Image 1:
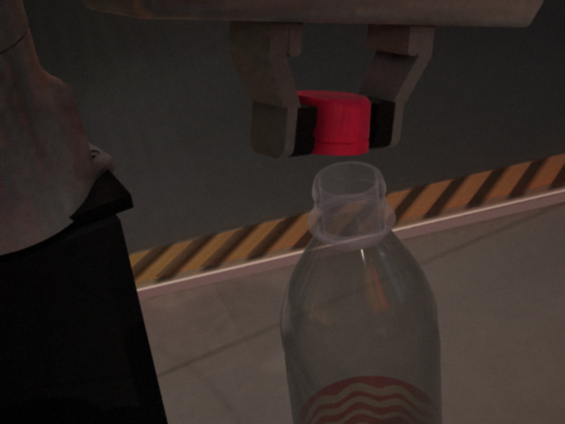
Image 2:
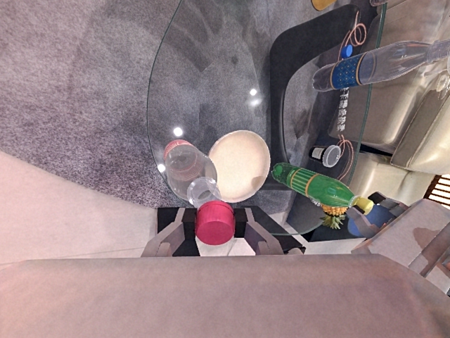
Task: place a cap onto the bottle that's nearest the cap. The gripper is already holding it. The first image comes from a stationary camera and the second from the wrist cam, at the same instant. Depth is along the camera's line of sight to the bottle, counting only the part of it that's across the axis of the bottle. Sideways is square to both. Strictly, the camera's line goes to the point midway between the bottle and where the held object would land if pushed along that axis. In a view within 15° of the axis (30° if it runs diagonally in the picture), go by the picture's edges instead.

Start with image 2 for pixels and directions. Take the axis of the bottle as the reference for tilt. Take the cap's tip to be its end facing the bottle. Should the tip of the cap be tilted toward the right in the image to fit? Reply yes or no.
no
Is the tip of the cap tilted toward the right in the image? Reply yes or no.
yes
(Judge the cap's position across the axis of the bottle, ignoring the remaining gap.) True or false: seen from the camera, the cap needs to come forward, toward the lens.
True
